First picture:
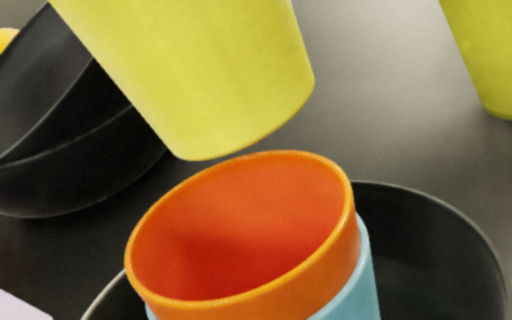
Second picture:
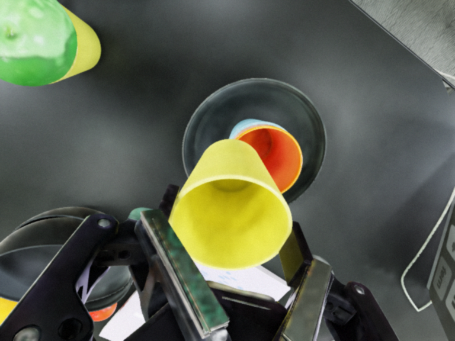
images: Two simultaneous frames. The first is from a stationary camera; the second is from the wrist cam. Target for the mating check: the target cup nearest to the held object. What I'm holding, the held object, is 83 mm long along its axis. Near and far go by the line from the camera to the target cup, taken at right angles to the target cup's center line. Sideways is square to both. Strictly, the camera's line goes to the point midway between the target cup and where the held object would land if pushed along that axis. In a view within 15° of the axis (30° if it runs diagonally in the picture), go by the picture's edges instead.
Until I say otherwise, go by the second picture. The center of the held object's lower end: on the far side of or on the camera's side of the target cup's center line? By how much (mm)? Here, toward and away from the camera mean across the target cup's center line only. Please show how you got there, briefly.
The second picture: leading end at [230, 166], target cup at [263, 164]
The first picture: leading end at [243, 115], target cup at [235, 220]
Let g be the gap along the axis, d the offset away from the second picture's camera, and s the offset to the right in the second picture
s ≈ -30.1 mm
In the second picture it looks -13.1 mm out along the axis: 0.39 g + 0.91 d + 0.14 s = -13.1
In the first picture it looks 31.8 mm out along the axis: 0.83 g - 0.02 d - 0.55 s = 31.8
Solving: g = 17.9 mm, d = -17.5 mm
Answer: 17.5 mm to the camera's side
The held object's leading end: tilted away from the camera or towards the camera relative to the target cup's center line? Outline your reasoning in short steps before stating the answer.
If it were straight, the held object would be seen about 21° from end-on
It's seen about 28° from end-on
Its tail end leans 28 - 21 = 7° away from the camera, so its leading end points towards the camera
Answer: Towards
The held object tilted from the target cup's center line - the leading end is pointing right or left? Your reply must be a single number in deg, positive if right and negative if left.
6
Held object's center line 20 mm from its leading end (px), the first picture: [217, 66]
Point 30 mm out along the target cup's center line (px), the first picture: [203, 145]
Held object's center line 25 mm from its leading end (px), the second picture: [230, 180]
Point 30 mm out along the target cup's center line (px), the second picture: [270, 176]
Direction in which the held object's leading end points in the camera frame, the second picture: [0.01, -0.49, 0.87]
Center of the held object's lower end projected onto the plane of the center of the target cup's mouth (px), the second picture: [229, 159]
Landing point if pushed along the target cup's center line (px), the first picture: [259, 157]
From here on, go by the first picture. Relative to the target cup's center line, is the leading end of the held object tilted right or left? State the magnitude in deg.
6° right
